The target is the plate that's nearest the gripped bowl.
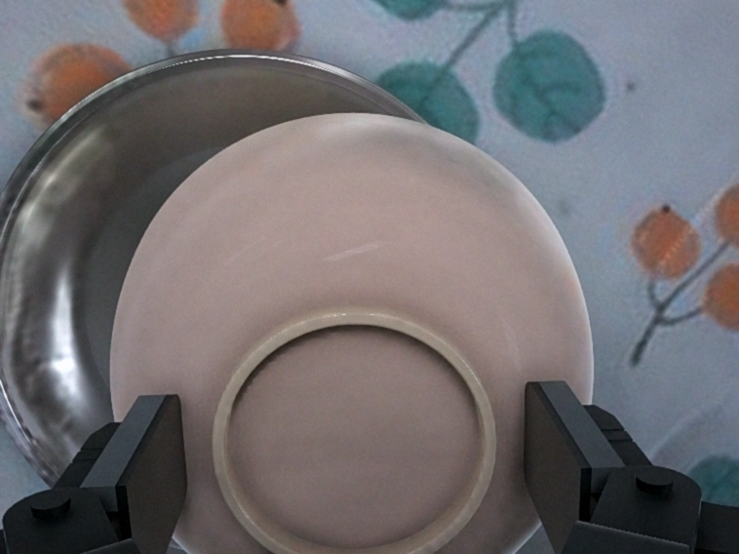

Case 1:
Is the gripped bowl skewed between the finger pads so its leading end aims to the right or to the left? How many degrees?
0°
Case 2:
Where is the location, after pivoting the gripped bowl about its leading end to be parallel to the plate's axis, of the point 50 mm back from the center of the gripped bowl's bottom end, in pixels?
(368, 407)
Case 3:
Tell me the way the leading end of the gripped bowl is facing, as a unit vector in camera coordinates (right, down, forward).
[-0.03, -0.22, 0.97]
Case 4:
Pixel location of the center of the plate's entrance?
(249, 320)
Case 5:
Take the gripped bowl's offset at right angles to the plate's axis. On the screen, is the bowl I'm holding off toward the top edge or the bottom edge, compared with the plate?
bottom
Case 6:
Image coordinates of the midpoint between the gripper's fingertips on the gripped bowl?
(355, 435)
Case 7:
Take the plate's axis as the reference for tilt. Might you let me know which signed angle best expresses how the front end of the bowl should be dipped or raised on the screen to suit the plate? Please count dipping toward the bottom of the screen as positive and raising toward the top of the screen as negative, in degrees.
+5°
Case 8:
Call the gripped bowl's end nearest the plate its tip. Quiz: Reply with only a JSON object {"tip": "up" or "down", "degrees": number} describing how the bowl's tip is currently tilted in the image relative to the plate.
{"tip": "up", "degrees": 5}
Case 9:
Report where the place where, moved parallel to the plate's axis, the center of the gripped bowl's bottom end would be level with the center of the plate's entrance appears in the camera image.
(350, 338)
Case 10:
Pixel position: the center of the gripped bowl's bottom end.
(353, 348)
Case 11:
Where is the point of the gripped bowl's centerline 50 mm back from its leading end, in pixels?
(354, 429)
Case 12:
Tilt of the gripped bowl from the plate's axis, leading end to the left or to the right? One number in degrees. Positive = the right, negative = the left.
3
